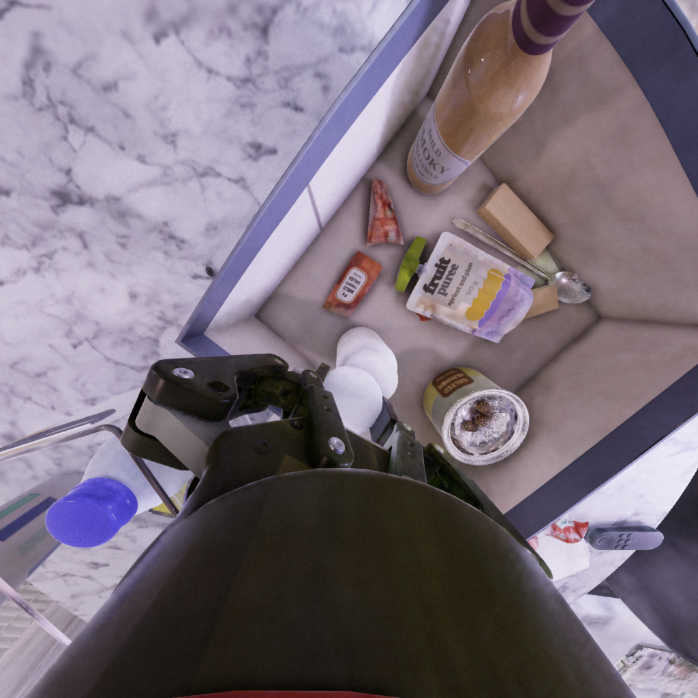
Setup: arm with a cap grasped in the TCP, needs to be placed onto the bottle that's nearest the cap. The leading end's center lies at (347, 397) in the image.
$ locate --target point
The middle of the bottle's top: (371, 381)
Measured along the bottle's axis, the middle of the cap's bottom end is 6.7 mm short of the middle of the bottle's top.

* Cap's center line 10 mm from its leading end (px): (348, 402)
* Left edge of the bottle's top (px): (344, 386)
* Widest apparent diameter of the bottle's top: 55 px
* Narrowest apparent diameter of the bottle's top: 50 px
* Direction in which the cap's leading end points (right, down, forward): [-0.03, -0.08, 1.00]
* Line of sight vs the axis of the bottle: 24.9°
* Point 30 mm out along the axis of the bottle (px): (377, 401)
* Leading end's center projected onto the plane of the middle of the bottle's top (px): (347, 393)
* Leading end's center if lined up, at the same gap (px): (372, 385)
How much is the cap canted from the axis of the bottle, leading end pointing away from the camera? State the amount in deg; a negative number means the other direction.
+10.6
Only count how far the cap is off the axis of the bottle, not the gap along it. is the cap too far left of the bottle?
yes
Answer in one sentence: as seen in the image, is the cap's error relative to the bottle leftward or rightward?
Its error is leftward.
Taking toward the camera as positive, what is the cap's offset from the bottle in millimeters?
-6.0 mm
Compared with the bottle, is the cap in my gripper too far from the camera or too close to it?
It's too far from the camera.
